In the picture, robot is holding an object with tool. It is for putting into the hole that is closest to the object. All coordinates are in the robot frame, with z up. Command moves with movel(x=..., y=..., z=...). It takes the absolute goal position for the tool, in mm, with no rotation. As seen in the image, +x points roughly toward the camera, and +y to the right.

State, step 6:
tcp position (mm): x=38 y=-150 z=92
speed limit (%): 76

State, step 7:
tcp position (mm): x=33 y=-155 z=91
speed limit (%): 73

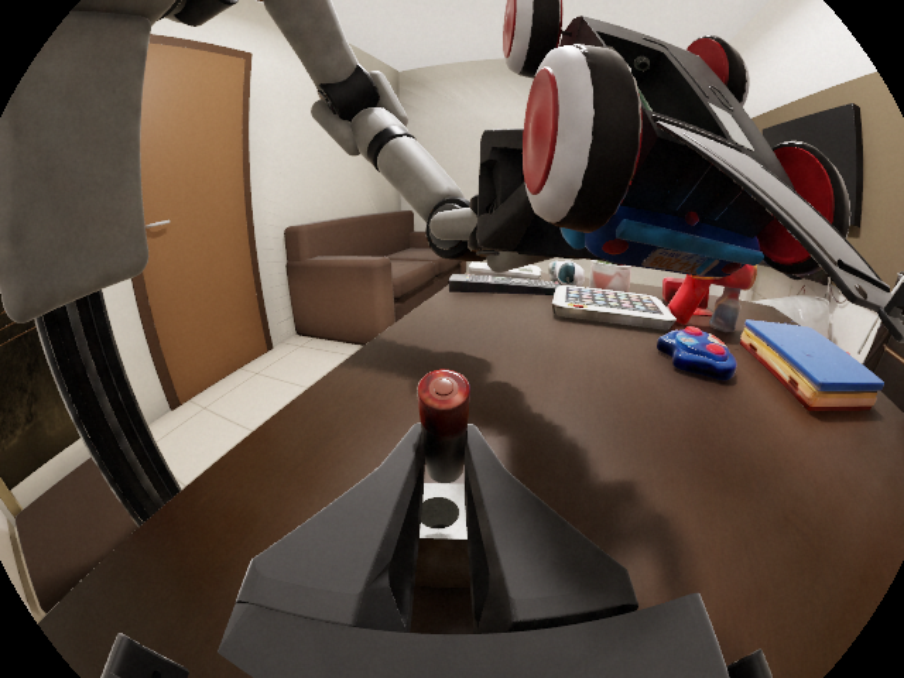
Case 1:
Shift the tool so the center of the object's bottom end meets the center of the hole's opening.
movel(x=34, y=-158, z=64)
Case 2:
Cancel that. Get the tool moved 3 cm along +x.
movel(x=63, y=-155, z=91)
